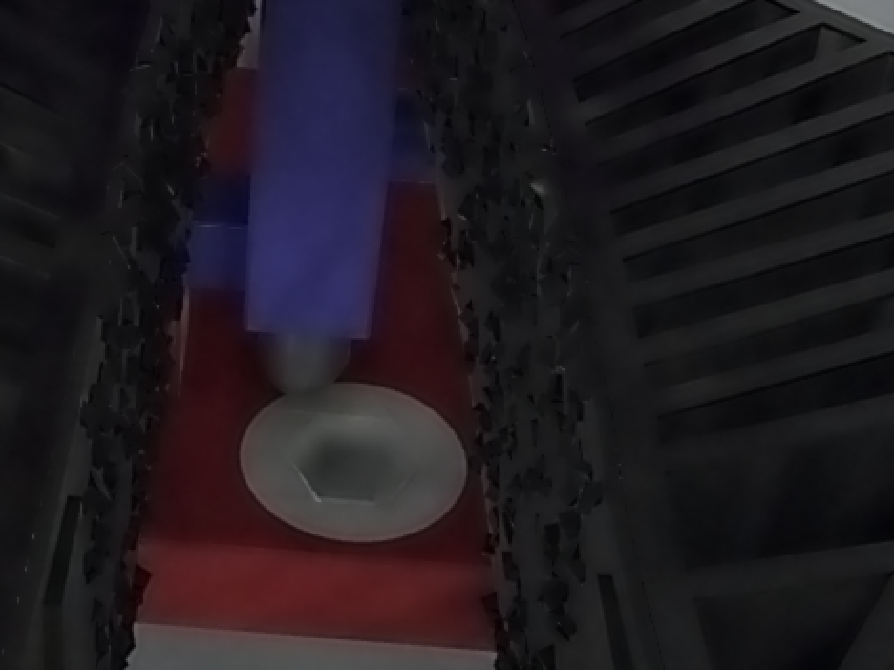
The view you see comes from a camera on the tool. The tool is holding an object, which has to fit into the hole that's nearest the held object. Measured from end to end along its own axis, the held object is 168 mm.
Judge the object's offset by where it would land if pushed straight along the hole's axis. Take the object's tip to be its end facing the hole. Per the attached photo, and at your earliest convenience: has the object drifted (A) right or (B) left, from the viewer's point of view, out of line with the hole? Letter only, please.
B
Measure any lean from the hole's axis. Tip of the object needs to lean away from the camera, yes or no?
No
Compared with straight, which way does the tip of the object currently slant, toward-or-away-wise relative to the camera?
Away from the camera
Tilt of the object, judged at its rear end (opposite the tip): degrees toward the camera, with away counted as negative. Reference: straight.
5°
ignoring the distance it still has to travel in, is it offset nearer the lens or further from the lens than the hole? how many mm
further from the lens, 4 mm
